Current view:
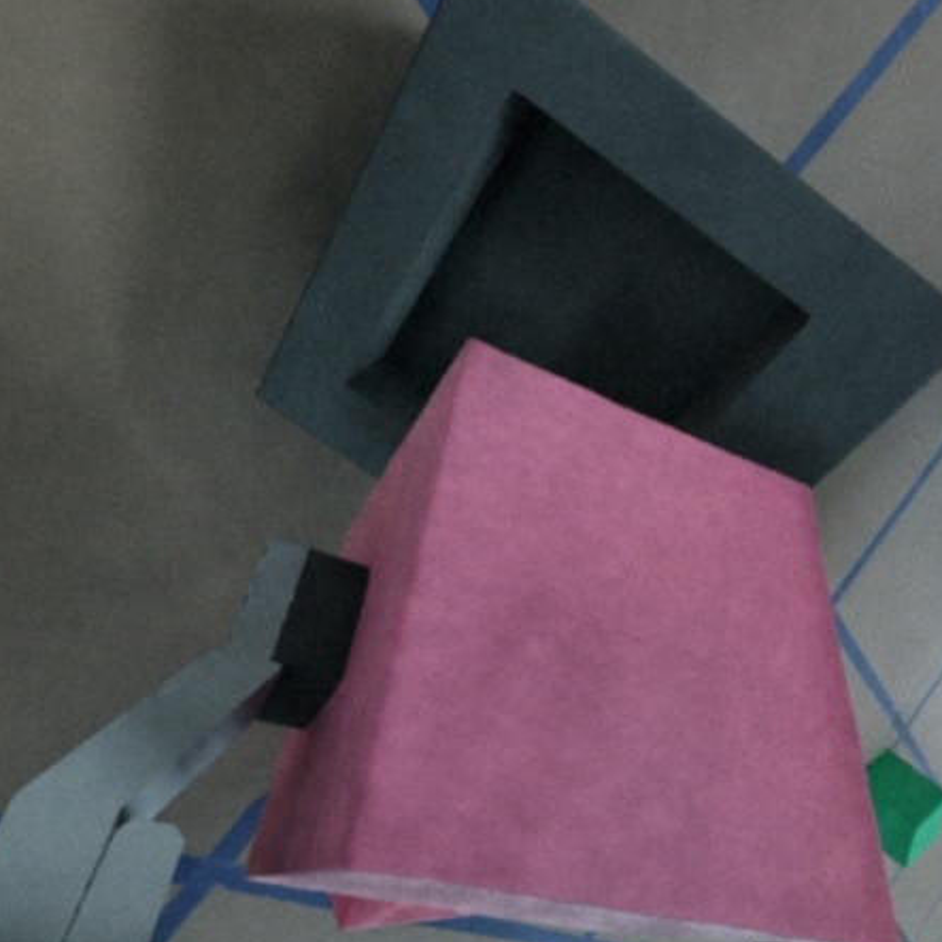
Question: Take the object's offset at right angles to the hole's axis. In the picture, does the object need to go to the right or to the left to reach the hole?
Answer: It needs to go to the left.
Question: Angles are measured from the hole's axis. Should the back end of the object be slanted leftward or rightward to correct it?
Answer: It should be slanted leftward.
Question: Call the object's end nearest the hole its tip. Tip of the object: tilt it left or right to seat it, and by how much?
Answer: Right by 12.7°
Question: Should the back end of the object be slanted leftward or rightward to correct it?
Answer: It should be slanted leftward.
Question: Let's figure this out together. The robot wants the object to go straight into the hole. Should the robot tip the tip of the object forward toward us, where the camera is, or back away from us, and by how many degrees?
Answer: Back away from us, 25.3 degrees.
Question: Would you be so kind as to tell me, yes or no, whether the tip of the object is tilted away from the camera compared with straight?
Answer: No
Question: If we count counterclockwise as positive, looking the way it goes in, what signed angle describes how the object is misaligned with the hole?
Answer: 2.8°
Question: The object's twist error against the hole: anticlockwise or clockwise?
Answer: The twist error is anticlockwise.
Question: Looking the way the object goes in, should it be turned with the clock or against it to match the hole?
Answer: With it
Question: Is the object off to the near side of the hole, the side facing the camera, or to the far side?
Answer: far
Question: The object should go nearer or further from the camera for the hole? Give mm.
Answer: Nearer, 20.3 mm.
